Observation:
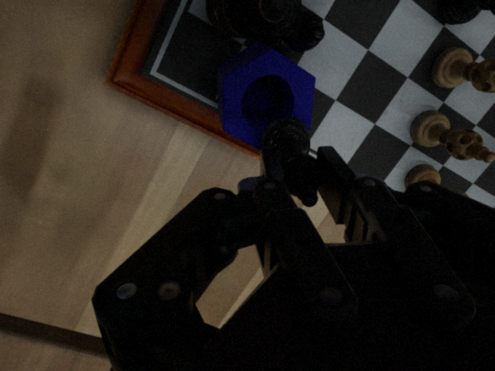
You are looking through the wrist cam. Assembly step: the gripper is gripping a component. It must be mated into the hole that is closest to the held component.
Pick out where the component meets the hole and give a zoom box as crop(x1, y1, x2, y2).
crop(190, 70, 380, 260)
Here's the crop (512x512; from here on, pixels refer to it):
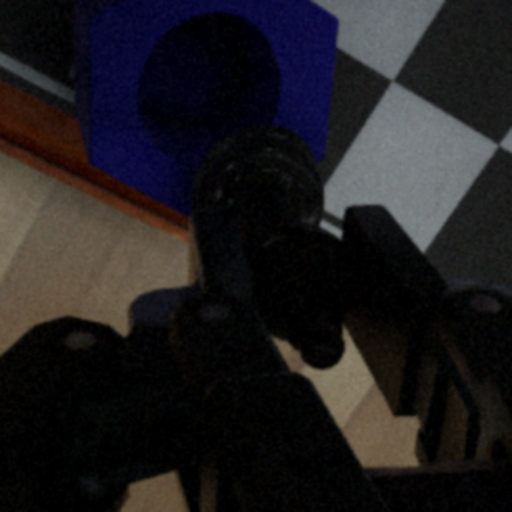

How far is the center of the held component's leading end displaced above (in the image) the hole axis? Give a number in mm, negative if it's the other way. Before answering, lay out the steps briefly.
Leading end at (258, 191), hole at (212, 93)
Gap along the axis ≈ 5.2 mm
Pushed straight in, it lands at (252, 183)
Its miss has a component of 91.8 px toward the bottom of the picture
Scale that way ≈ 4.49 px/mm
Offset = 91.8 / 4.49 = 20.4 mm
Answer: -20.4

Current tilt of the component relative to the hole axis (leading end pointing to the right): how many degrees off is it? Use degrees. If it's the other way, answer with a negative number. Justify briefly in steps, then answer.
Leading end at (258, 191)
50 mm back along its center line: (301, 297)
If it were straight, that would be at (329, 287)
The difference has a component of 27.0 px to the left
At about 5.68 px/mm, that's 27.0 / 5.68 = 4.8 mm
Its tail end leans asin(4.8 / 50) = 6° that way, so its leading end points to the right
Answer: 6

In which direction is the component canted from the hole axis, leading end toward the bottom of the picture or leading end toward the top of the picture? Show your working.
Leading end at (258, 191)
50 mm back along its center line: (301, 297)
If it were straight, that would be at (329, 287)
The difference has a component of 9.4 px toward the bottom of the picture
At about 5.31 px/mm, that's 9.4 / 5.31 = 1.8 mm
Its tail end leans asin(1.8 / 50) = 2° that way, so its leading end points toward the top of the picture
Answer: Up

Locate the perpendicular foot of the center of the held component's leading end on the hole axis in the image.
(217, 99)

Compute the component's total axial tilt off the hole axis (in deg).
6°
